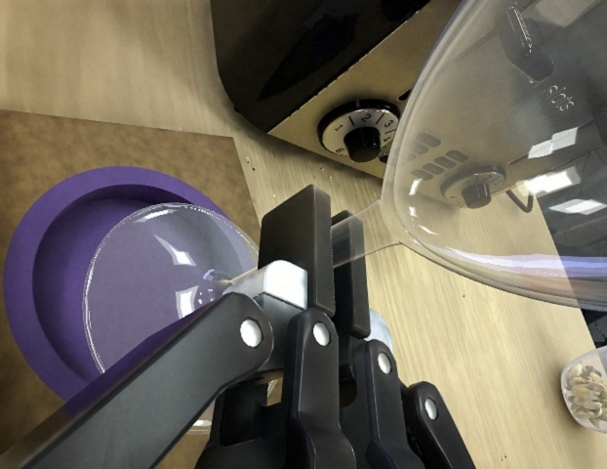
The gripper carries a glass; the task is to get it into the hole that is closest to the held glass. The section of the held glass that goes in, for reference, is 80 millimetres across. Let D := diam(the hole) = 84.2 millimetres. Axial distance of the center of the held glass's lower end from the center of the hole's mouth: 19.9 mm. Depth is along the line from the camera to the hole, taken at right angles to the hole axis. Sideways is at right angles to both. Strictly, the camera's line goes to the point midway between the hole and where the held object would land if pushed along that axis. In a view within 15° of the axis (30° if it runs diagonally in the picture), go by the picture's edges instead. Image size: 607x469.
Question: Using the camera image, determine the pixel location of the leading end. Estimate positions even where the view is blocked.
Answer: (200, 310)

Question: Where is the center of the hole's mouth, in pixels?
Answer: (157, 284)

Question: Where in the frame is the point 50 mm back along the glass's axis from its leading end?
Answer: (299, 265)

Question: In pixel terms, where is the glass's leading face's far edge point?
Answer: (268, 267)

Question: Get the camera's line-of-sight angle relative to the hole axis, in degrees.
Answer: 31°

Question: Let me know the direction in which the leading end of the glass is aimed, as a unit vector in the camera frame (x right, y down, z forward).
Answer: [-0.71, 0.35, 0.61]

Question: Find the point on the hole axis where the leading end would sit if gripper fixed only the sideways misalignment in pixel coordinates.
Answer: (183, 268)

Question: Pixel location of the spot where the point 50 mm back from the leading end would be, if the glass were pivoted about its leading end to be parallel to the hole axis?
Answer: (293, 263)

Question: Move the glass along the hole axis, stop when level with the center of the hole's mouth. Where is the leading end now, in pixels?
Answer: (172, 324)

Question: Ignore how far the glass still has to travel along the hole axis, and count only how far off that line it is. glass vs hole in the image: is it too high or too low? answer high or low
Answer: low

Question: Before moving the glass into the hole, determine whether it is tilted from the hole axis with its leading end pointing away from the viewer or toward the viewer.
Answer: Toward

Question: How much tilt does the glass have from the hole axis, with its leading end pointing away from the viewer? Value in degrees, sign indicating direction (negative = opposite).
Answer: -3

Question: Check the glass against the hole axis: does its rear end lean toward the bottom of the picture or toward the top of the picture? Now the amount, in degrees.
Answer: Down, 2°

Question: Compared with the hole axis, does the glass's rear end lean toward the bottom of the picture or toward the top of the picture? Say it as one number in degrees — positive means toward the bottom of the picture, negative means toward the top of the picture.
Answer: +2

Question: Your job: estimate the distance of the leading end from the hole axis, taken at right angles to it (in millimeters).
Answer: 15.9 mm
